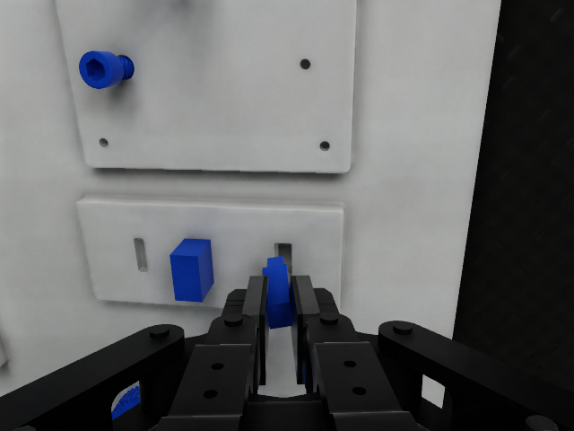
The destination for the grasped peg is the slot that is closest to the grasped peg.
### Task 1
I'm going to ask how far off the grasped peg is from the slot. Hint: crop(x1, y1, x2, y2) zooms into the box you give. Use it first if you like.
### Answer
crop(200, 200, 320, 320)
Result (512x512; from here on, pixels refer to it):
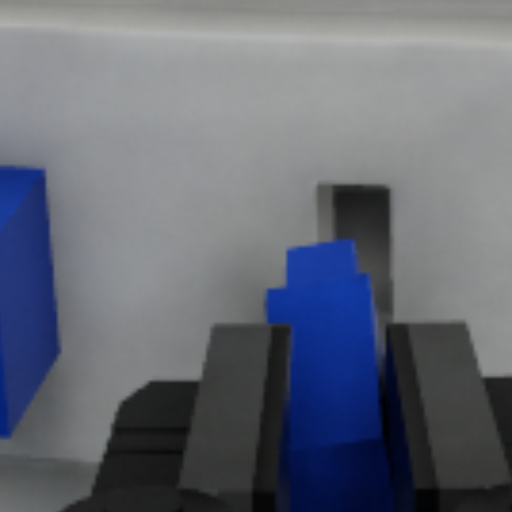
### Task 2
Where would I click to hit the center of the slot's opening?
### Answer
(354, 274)
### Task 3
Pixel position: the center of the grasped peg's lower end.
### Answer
(336, 329)
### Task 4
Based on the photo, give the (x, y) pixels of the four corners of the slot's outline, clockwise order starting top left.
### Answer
(314, 183), (390, 187), (392, 362), (319, 358)
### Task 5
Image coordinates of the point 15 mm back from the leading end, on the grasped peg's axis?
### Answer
(338, 416)
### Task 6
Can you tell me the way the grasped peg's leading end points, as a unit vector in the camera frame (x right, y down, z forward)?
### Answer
[-0.03, -0.37, 0.93]
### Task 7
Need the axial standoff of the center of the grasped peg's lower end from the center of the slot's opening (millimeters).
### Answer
11.6
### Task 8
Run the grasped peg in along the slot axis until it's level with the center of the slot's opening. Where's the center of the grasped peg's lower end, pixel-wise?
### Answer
(355, 272)
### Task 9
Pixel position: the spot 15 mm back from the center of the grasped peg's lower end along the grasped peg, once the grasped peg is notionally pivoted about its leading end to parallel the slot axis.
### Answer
(309, 414)
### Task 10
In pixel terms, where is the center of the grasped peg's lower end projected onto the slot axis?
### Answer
(335, 331)
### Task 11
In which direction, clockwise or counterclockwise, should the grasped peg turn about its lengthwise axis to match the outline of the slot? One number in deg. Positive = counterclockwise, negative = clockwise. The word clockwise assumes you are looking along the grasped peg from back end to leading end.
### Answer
-9
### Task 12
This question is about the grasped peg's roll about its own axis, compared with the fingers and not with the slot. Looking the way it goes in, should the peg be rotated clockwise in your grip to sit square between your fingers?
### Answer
Yes
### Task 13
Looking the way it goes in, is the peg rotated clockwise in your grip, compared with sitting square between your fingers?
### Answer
No
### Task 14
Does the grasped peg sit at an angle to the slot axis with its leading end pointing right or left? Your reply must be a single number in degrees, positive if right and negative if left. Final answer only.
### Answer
-9
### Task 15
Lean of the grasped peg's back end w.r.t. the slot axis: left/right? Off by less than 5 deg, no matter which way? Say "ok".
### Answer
Right
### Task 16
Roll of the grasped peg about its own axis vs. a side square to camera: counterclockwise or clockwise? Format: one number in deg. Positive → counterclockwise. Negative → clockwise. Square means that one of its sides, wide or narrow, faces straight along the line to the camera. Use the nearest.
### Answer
9
